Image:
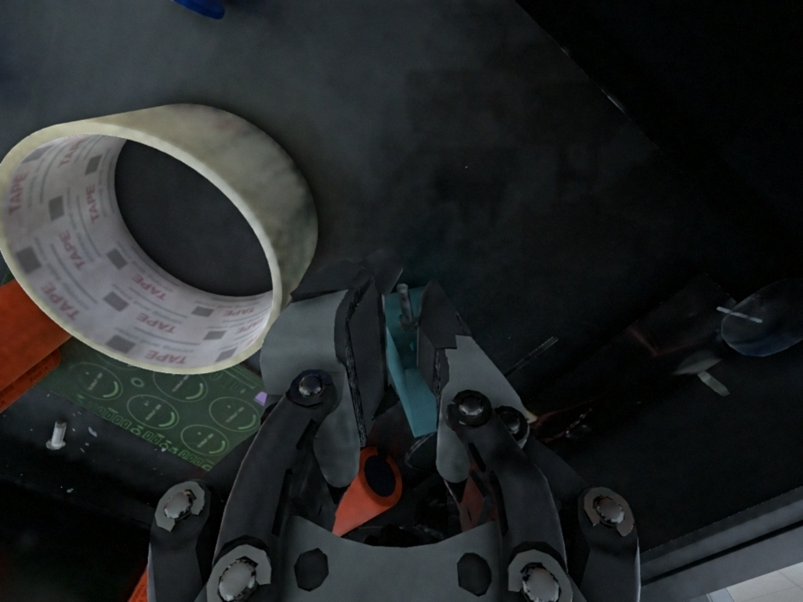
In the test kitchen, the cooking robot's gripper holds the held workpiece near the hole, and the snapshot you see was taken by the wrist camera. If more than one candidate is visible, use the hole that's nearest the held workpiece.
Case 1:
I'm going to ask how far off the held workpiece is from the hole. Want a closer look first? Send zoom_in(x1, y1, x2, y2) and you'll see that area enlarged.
zoom_in(340, 250, 460, 370)
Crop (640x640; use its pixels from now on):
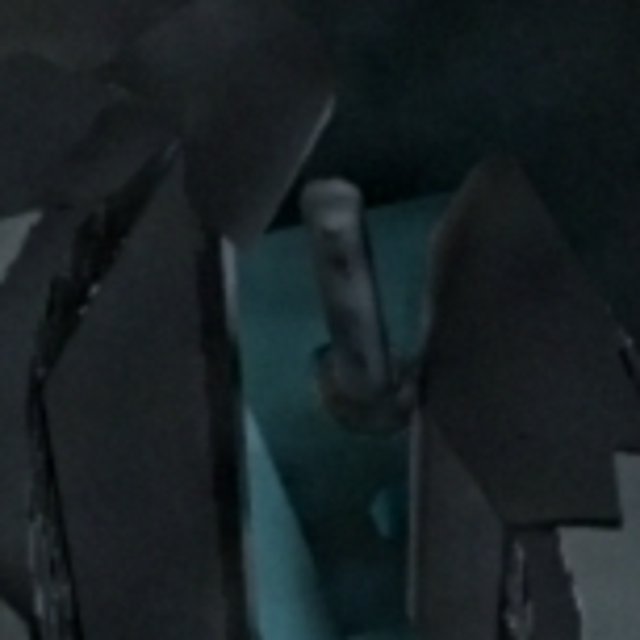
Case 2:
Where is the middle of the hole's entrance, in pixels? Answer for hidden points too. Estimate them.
[437, 513]
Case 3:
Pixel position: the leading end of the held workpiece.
[370, 396]
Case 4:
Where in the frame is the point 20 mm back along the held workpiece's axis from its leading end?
[332, 210]
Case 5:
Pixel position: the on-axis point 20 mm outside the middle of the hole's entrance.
[411, 263]
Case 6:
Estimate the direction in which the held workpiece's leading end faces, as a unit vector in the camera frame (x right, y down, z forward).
[0.13, 0.61, 0.78]
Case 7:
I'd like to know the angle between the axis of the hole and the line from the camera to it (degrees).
51.4 degrees
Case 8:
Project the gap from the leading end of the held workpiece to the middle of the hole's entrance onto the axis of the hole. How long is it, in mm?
6.9 mm
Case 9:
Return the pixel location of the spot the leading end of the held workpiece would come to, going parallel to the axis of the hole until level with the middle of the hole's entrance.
[380, 477]
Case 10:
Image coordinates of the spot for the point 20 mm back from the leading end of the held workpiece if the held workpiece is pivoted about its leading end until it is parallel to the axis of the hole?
[338, 139]
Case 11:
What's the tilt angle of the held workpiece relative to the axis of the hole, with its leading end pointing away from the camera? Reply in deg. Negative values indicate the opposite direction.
+19.8
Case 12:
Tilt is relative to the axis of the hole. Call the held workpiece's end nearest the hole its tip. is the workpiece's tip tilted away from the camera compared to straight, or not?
yes
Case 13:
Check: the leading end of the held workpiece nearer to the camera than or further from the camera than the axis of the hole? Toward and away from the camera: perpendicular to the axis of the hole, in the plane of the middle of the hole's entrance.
Further
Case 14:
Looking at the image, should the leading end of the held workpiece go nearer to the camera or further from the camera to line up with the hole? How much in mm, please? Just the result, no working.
Nearer, 4.7 mm
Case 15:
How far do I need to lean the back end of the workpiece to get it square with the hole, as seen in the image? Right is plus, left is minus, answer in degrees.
2.3°
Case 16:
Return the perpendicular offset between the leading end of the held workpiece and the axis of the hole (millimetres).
6.0 mm
